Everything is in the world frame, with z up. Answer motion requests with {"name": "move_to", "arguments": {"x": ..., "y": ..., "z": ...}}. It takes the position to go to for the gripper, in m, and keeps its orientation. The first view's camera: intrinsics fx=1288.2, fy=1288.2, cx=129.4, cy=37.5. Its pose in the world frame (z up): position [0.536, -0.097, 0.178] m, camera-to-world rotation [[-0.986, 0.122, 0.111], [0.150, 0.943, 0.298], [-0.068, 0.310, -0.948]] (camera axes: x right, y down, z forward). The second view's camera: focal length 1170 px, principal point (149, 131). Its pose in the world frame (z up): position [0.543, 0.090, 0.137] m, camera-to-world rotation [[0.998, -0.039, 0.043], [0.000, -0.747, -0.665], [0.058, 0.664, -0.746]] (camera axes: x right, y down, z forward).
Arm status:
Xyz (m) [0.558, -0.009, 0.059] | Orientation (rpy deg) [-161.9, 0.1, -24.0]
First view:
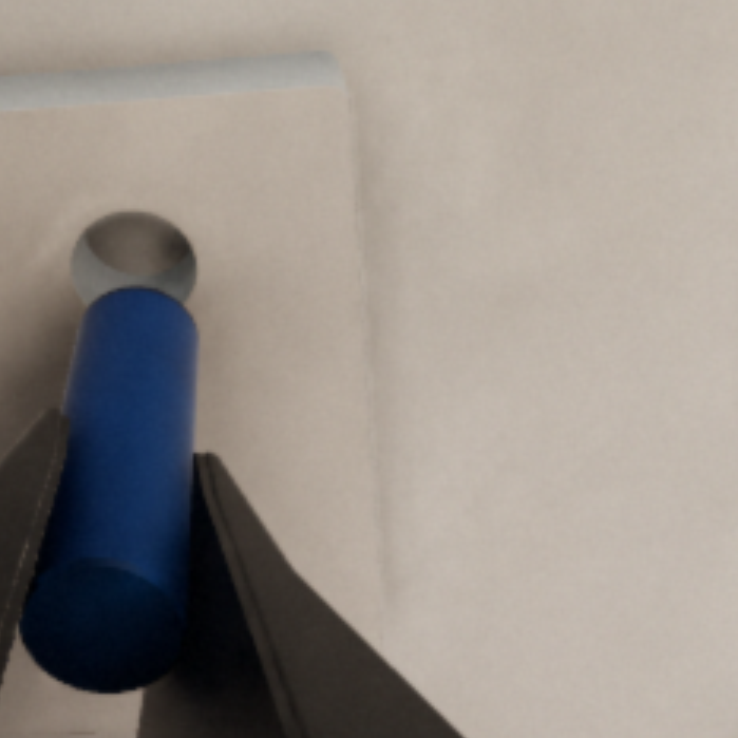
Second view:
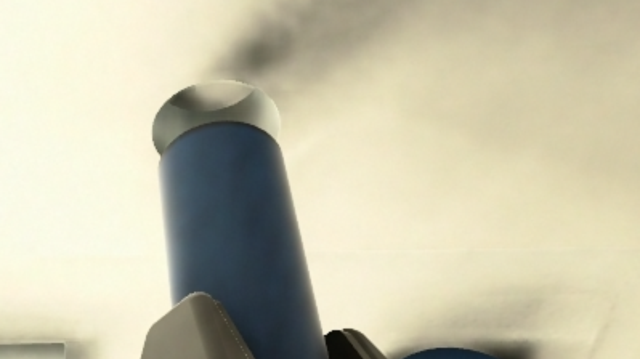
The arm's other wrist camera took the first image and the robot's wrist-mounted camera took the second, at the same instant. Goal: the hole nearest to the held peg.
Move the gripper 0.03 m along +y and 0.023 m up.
{"name": "move_to", "arguments": {"x": 0.558, "y": 0.021, "z": 0.082}}

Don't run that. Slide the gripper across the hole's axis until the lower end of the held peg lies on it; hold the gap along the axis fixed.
{"name": "move_to", "arguments": {"x": 0.559, "y": -0.013, "z": 0.059}}
